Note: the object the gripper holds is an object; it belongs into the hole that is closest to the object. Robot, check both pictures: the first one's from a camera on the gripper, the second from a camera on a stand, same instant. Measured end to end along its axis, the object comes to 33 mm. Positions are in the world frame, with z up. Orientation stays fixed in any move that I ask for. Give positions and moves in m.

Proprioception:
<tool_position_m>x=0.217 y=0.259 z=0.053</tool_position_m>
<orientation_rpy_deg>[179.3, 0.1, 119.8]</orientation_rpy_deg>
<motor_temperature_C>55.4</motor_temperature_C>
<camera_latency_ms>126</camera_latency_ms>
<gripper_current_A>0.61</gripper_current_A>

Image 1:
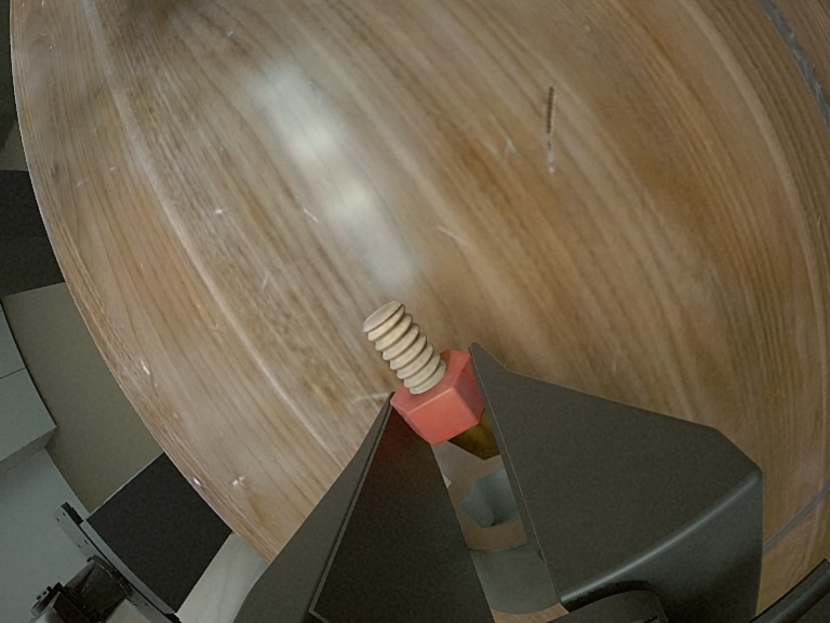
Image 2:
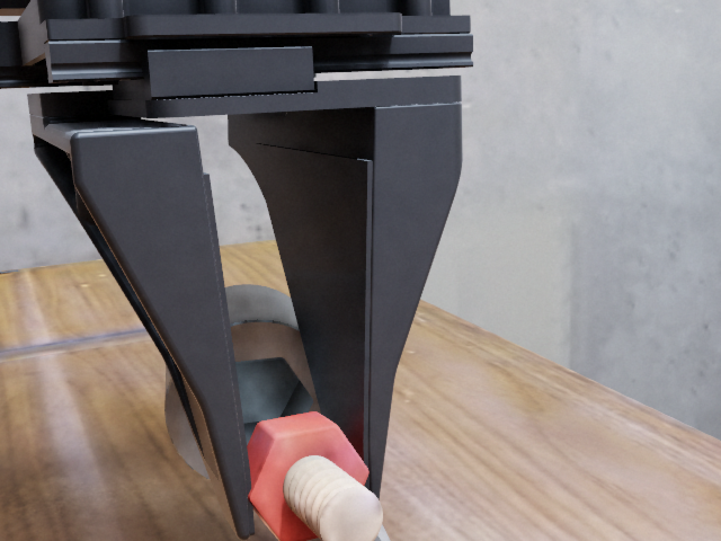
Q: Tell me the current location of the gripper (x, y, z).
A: x=0.217 y=0.259 z=0.053

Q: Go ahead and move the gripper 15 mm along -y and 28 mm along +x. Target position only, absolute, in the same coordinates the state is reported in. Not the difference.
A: x=0.245 y=0.244 z=0.053
